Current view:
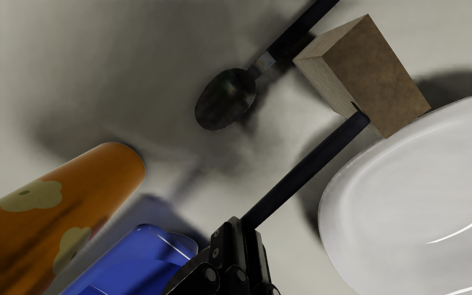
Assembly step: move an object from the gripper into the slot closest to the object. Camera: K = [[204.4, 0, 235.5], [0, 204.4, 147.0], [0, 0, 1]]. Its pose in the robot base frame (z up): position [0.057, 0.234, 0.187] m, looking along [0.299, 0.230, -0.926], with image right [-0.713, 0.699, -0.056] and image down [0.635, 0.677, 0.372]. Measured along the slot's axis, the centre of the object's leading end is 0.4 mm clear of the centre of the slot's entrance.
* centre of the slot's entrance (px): (358,109)
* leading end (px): (365,115)
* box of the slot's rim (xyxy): [350, 101, 365, 117]
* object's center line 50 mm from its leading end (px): (298,177)
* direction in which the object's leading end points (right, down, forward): [0.64, -0.71, -0.29]
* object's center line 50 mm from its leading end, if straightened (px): (292,170)
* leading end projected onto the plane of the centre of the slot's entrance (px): (365,115)
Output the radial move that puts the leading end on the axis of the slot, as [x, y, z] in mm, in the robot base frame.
[0.0, -2.7, -5.5]
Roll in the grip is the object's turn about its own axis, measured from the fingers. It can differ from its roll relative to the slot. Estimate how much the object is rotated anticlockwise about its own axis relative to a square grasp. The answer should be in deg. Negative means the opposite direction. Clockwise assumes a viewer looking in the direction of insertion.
10
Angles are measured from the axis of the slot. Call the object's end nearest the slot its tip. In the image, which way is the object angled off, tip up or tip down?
Tip up
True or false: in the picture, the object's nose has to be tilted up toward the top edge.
False
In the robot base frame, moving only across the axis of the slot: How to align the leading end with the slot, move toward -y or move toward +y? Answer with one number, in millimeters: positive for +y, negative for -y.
-2.7
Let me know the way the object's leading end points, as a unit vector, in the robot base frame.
[-0.99, -0.10, -0.03]
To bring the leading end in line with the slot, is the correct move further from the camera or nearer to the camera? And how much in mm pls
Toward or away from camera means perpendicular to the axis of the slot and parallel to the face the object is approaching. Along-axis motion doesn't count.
Hard to tell from this view: somewhere between 5.0 mm nearer and 5.0 mm further. A closer look or another angle would help.
